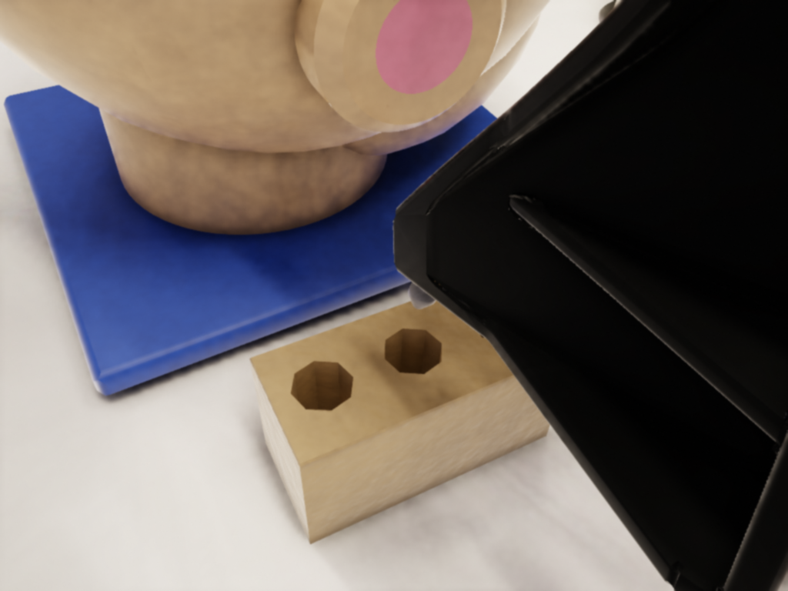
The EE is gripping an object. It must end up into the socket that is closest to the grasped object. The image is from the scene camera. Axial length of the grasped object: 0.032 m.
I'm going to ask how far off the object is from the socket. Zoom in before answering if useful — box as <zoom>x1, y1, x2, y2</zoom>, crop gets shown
<zoom>310, 270, 500, 460</zoom>
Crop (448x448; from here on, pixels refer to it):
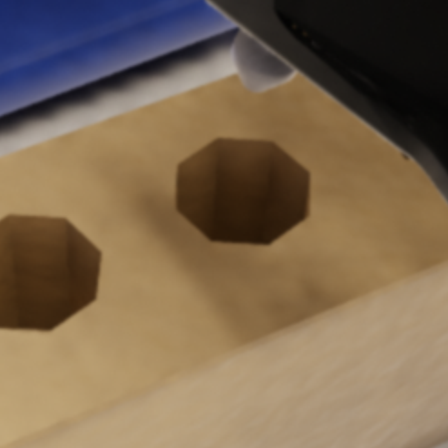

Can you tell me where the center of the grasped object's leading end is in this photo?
(254,83)

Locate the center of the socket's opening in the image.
(242,189)

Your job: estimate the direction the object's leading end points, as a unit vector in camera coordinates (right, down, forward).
[-0.24, 0.63, 0.74]

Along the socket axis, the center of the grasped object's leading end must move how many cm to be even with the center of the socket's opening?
1.91 cm

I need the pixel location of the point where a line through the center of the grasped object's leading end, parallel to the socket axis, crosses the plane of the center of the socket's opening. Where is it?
(243,219)

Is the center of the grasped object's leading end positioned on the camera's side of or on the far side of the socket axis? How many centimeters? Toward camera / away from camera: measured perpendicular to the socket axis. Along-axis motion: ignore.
camera's side, 0.37 cm
